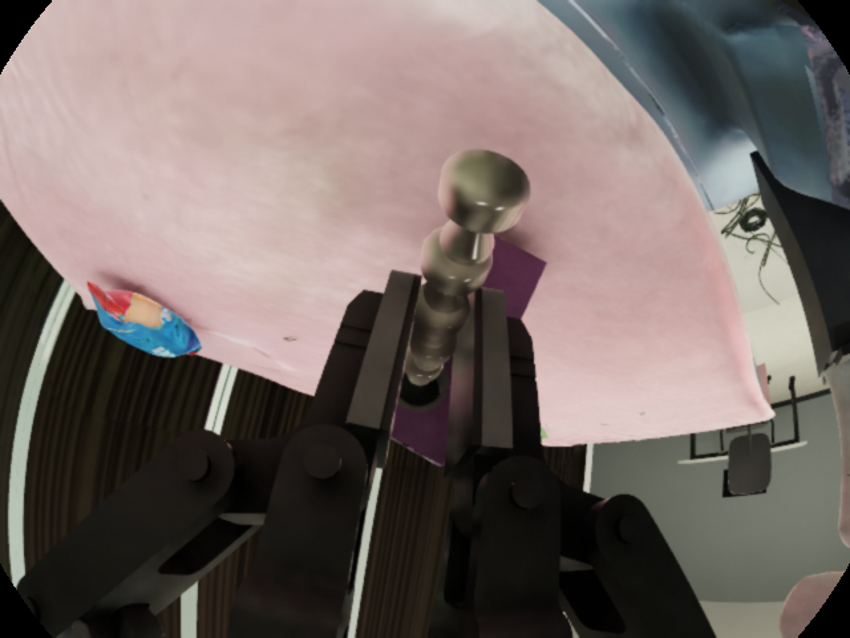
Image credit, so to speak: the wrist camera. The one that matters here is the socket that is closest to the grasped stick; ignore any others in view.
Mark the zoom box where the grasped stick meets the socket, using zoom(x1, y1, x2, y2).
zoom(350, 300, 490, 440)
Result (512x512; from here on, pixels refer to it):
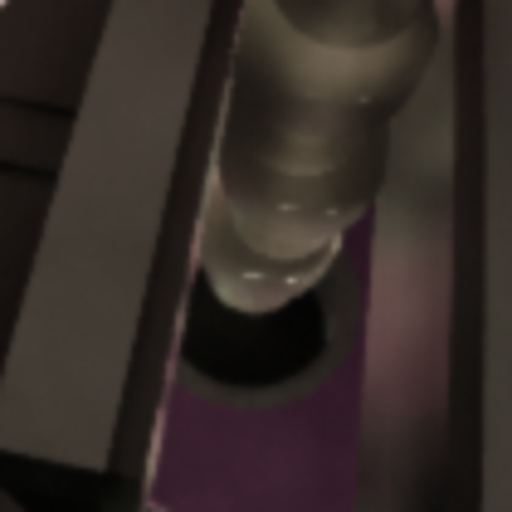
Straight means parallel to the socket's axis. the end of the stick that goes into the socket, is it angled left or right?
left
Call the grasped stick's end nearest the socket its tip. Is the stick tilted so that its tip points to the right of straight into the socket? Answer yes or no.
no
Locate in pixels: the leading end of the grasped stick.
[252, 272]
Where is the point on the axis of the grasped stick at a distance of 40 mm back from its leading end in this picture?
[313, 80]
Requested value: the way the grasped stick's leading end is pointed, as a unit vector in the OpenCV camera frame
[-0.11, 0.44, 0.89]
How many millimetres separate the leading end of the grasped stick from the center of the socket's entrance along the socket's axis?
Unclear from nearly end-on: about 3 to 16 mm. A look from the side would help.
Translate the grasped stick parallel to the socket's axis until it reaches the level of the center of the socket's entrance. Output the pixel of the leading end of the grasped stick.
[249, 297]
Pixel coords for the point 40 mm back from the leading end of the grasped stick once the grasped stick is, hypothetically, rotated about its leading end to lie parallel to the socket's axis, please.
[272, 108]
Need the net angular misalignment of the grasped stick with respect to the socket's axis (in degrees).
5 deg
